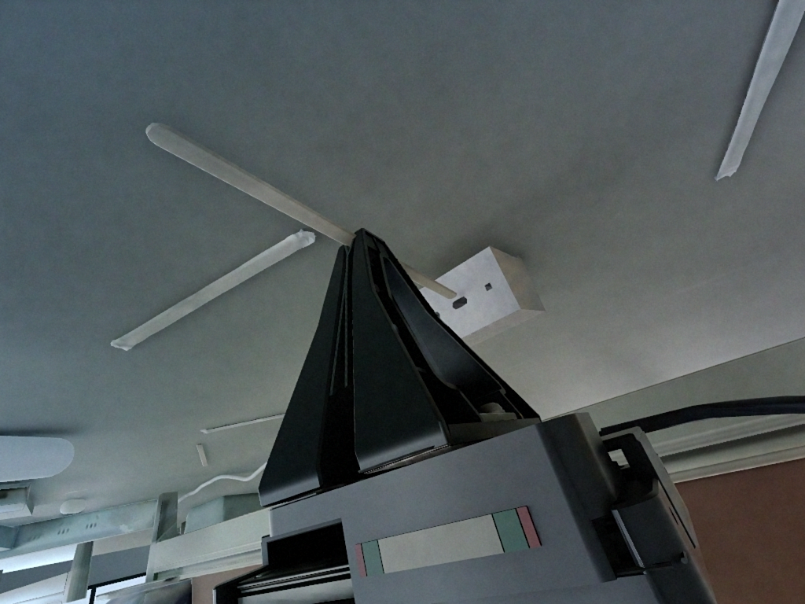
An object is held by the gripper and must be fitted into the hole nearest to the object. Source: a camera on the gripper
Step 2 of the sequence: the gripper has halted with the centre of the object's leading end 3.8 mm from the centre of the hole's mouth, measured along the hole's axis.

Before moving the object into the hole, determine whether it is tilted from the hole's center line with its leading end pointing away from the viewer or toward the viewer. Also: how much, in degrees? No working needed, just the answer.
1 degree toward
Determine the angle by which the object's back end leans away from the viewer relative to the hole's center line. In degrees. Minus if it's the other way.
1
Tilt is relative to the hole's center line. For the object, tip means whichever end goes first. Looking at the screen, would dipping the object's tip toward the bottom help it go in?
No
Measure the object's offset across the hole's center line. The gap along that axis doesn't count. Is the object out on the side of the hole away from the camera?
Yes
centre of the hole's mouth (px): (459, 303)
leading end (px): (454, 296)
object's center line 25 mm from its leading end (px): (429, 283)
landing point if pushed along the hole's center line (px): (457, 297)
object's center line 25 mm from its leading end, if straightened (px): (429, 294)
